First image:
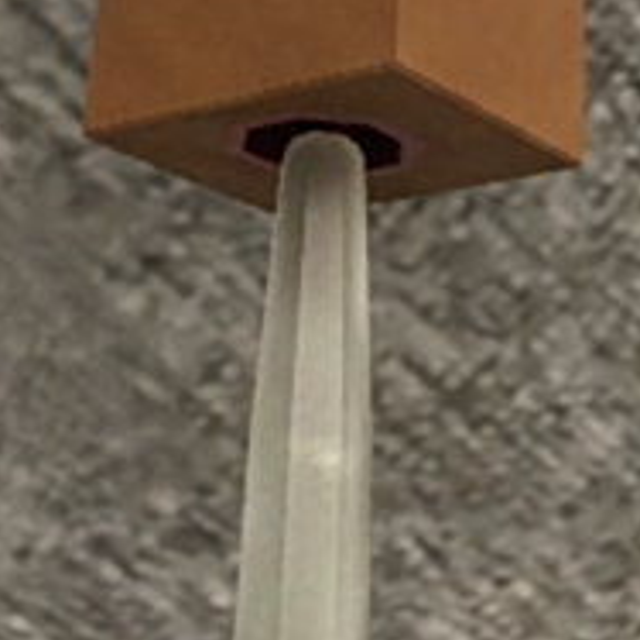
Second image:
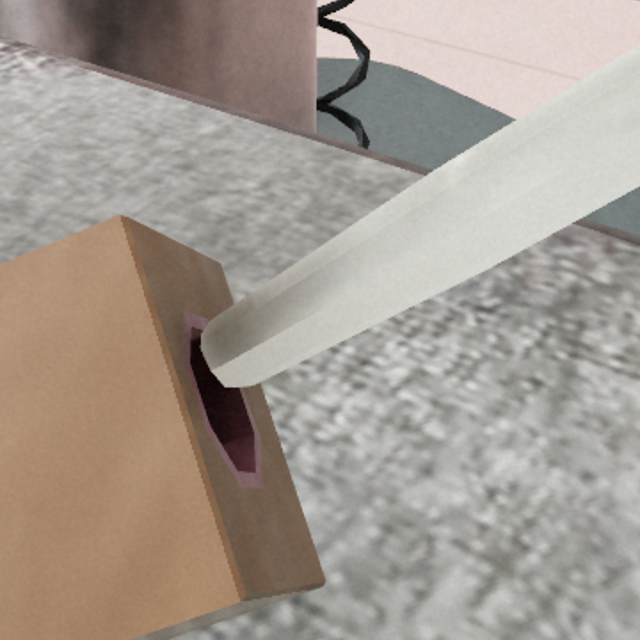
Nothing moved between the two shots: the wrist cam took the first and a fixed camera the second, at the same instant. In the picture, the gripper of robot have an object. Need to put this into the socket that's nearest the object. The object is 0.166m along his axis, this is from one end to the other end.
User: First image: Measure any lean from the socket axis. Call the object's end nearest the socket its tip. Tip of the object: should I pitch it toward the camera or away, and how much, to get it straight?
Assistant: Toward, 10°
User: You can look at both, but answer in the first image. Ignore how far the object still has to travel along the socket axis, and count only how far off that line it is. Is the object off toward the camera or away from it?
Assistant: toward
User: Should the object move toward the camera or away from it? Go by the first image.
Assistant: away
